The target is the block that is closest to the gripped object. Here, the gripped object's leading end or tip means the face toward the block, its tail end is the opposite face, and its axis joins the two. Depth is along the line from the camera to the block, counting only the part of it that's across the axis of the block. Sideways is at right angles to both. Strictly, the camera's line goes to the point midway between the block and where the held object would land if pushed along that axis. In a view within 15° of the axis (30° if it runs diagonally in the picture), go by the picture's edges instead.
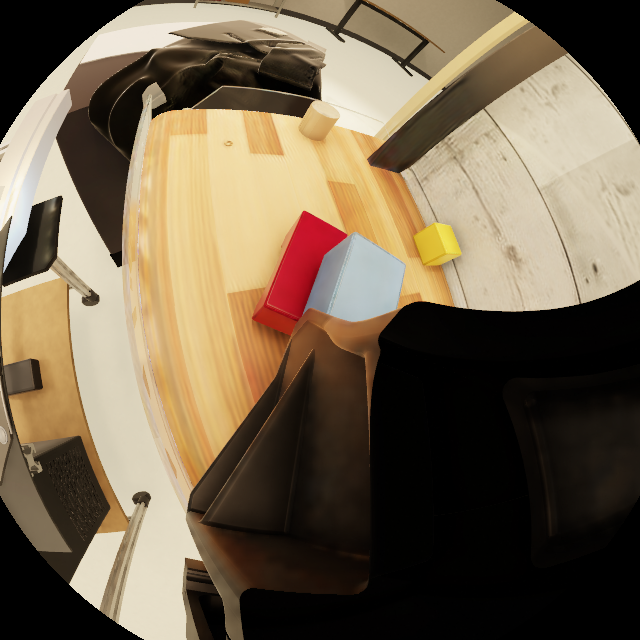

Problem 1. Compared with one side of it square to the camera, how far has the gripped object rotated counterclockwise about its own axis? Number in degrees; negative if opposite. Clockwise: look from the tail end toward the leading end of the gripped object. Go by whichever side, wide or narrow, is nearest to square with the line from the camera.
-33
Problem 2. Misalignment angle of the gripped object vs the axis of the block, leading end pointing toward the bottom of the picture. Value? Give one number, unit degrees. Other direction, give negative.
-3
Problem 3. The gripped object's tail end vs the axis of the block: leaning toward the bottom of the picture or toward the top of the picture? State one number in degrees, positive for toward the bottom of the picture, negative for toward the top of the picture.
3
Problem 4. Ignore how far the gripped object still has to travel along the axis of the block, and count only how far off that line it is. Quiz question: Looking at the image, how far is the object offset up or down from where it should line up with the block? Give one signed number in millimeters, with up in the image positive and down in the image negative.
-27.9 mm
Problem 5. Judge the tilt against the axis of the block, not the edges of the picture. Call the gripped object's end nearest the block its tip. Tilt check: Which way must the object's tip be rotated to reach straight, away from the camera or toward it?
The tip must be rotated 5° toward the camera.
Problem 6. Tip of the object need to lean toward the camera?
Yes
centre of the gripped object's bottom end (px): (329, 323)
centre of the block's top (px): (312, 263)
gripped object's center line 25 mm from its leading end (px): (360, 316)
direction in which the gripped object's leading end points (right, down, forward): [-0.41, 0.11, 0.91]
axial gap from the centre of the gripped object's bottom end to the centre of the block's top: 4.5 mm
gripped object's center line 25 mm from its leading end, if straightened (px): (362, 309)
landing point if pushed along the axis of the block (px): (325, 325)
